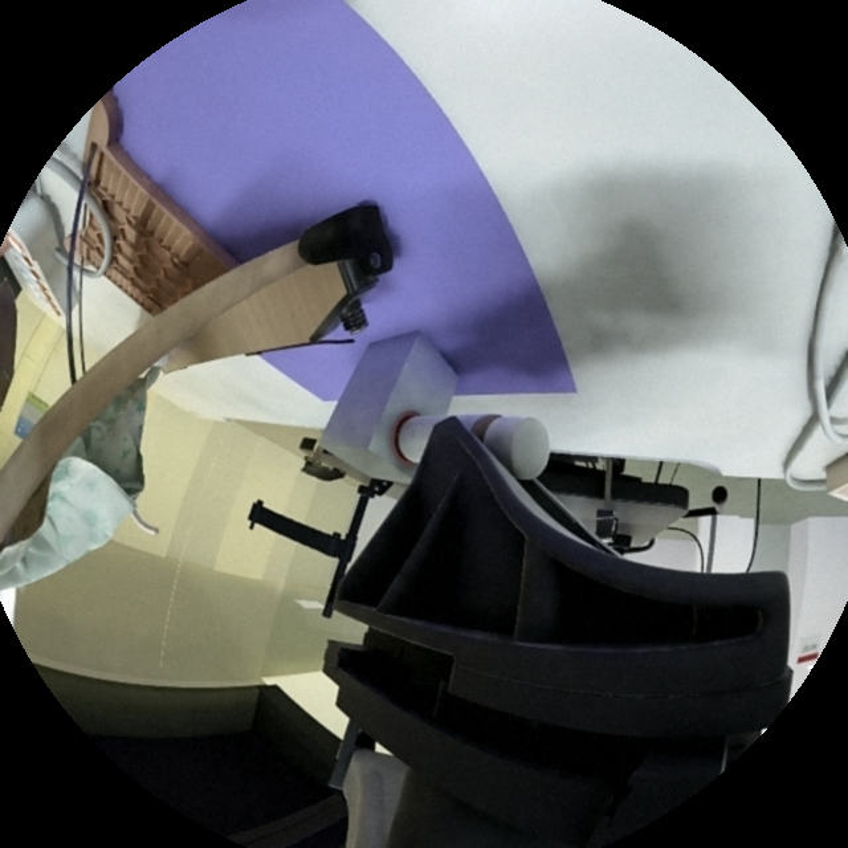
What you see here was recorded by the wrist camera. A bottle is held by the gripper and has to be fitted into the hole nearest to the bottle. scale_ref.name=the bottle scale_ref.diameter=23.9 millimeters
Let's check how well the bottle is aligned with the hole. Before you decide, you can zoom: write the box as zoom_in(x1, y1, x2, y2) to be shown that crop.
zoom_in(330, 320, 560, 550)
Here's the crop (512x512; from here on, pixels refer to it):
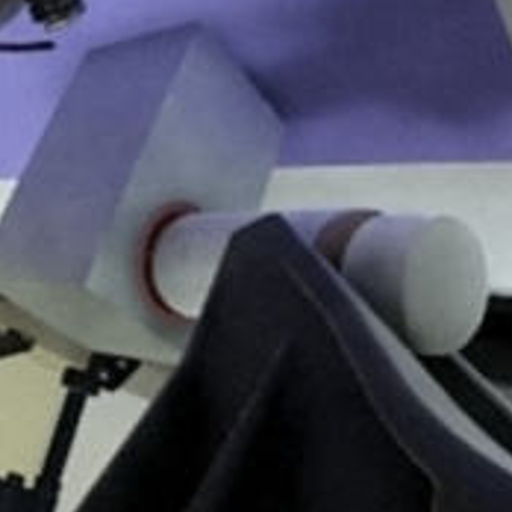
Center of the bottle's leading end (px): (191, 264)
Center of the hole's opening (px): (180, 263)
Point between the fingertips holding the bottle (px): (303, 250)
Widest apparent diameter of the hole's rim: 105 px
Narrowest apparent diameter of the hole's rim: 70 px
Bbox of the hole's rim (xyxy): [143, 210, 213, 315]
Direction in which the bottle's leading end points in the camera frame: [-0.51, 0.00, 0.86]
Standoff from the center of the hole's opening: 3.6 mm
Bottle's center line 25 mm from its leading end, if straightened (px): (278, 267)
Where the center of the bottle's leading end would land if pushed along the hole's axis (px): (180, 264)
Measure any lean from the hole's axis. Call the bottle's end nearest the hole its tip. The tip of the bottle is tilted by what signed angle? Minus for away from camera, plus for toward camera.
-19°
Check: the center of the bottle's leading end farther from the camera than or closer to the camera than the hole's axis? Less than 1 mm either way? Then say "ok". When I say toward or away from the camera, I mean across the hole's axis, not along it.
ok
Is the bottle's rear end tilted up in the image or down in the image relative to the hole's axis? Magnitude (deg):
1° down
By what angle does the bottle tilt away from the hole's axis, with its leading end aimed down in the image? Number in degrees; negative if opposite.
-1
